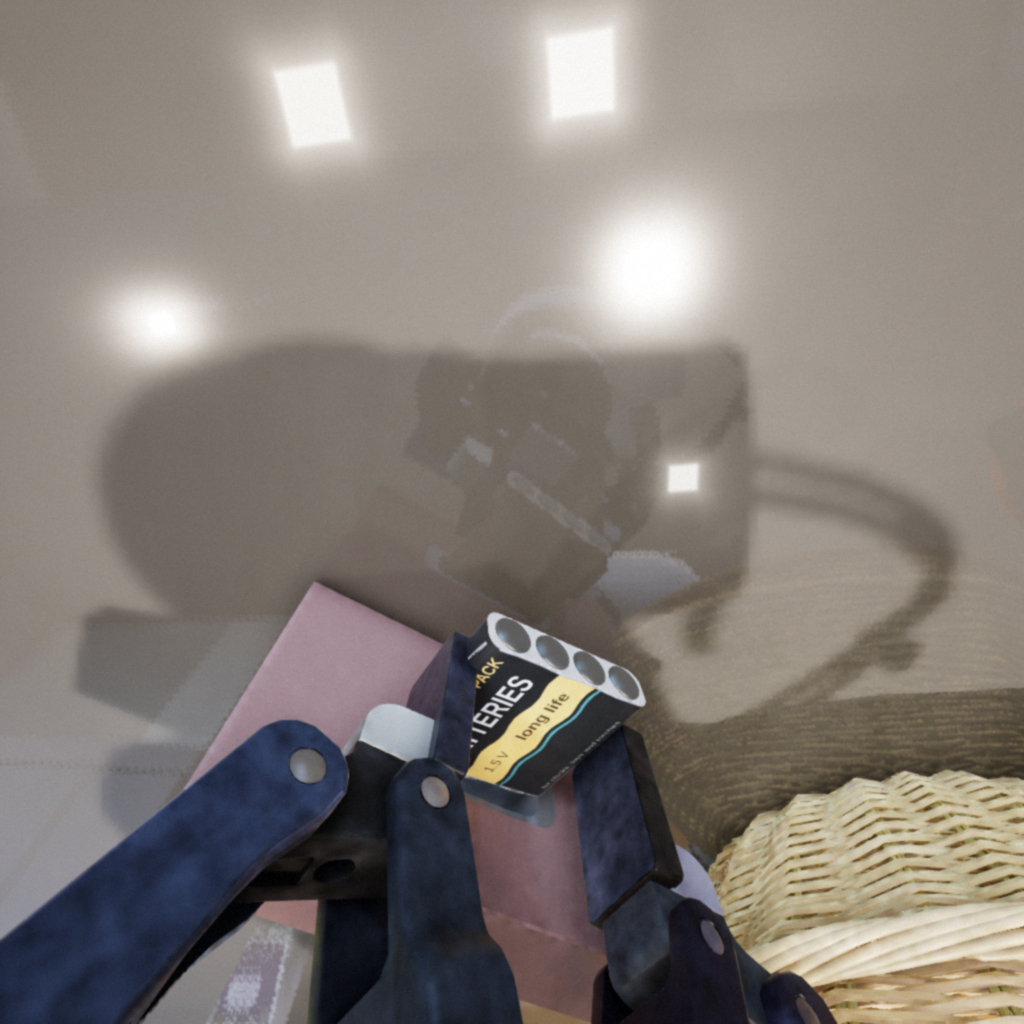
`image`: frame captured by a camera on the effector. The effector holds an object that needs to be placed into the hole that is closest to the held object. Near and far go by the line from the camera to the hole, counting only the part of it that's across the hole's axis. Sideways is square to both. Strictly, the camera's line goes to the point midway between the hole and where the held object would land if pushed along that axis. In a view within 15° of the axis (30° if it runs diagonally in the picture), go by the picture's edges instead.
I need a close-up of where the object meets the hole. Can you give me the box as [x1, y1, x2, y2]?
[330, 550, 680, 900]
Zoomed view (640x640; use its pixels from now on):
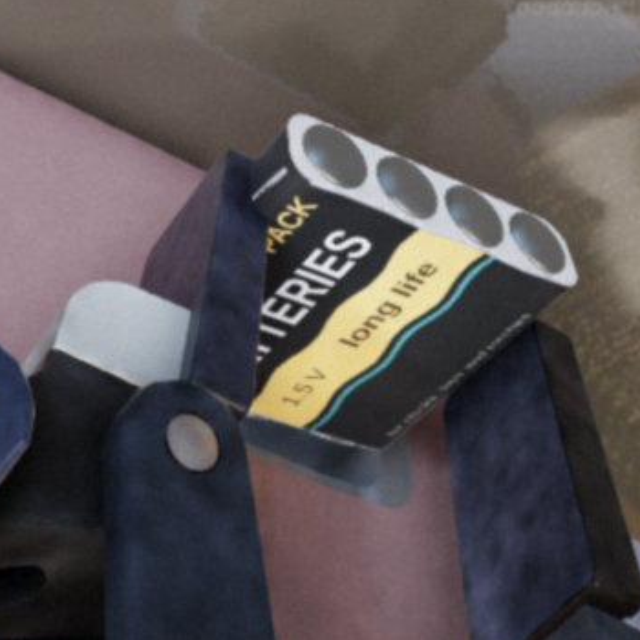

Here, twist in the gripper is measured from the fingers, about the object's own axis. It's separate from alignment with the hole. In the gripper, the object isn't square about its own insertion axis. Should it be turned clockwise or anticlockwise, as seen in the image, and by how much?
clockwise, 10°

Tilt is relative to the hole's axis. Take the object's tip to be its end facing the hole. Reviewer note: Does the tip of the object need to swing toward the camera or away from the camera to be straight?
The tip needs to swing 2° away from the camera.

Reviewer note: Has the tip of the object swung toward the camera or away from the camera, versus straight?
The tip has swung 2° toward the camera.

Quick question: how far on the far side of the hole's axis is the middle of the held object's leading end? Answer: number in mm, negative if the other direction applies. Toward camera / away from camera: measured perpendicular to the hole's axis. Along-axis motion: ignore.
+1.7

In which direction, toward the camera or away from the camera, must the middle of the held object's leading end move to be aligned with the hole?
Toward

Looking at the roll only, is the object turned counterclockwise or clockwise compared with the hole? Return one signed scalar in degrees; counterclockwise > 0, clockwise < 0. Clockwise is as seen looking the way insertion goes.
+8
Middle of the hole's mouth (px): x=246, y=399
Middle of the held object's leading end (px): x=259, y=385
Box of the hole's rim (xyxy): [89, 301, 380, 498]
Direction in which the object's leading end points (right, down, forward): [-0.56, 0.73, 0.39]
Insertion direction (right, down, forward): [-0.54, 0.73, 0.42]
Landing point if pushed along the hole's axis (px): x=252, y=392
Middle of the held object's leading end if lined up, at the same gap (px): x=253, y=392
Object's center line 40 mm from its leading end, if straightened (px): x=422, y=217
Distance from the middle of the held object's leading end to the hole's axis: 1.7 mm
